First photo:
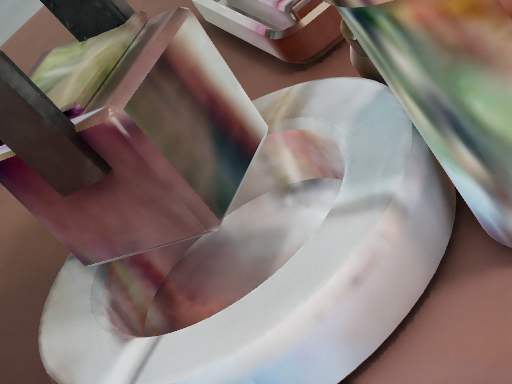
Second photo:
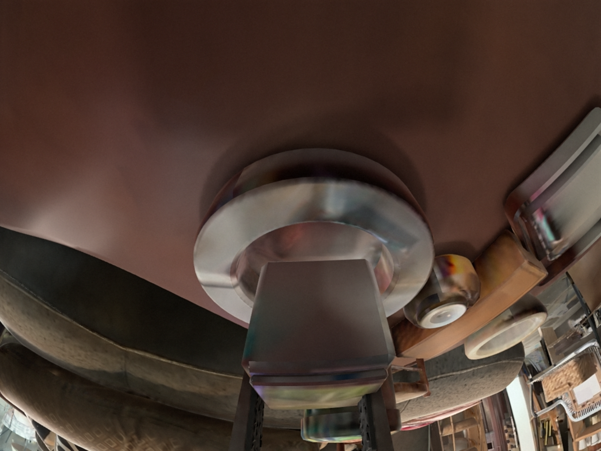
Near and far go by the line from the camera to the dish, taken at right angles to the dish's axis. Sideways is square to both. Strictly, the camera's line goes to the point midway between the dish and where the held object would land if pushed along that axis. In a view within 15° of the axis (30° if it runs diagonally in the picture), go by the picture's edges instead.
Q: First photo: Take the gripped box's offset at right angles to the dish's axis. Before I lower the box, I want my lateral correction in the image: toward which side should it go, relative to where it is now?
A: The right.
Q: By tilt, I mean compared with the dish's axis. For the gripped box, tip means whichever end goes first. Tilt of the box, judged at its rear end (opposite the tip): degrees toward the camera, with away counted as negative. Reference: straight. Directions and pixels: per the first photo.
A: -2°
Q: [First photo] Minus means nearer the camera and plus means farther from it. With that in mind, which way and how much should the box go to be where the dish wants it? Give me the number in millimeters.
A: -5.5 mm
